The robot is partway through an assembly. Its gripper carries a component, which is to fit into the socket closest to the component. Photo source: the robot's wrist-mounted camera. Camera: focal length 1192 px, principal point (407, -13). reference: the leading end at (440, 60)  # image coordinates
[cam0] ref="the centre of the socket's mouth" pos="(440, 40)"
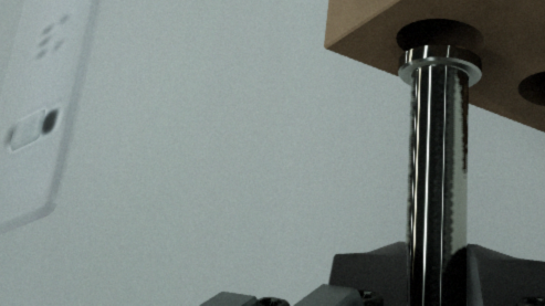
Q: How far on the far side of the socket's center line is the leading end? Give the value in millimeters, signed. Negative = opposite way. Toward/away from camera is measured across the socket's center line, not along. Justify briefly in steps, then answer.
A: Leading end at (440, 60), socket at (440, 40)
Gap along the axis ≈ 2.4 mm
Pushed straight in, it lands at (440, 49)
Its miss has a component of 9.2 px away from the camera
Scale that way ≈ 2.34 px/mm
Offset = 9.2 / 2.34 = 3.9 mm
Answer: 3.9
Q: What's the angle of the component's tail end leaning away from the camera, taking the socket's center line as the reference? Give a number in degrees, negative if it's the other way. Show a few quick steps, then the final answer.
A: If it were straight, the component would be seen about 62° from end-on
It's seen about 66° from end-on
Its tail end leans 66 - 62 = 4° away from the camera, so its leading end points towards the camera
Answer: 4
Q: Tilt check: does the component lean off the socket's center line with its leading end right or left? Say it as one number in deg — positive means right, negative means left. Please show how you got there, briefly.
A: Leading end at (440, 60)
30 mm back along its center line: (437, 202)
If it were straight, that would be at (433, 199)
The difference has a component of 3.7 px right
At about 5.21 px/mm, that's 3.7 / 5.21 = 0.7 mm
Its tail end leans asin(0.7 / 30) = 1° that way, so its leading end points left
Answer: -1
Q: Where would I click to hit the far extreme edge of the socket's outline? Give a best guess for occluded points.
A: (439, 61)
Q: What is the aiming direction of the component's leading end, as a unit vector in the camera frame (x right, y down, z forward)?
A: [0.03, -0.88, 0.46]
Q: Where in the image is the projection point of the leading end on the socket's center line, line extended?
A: (440, 51)
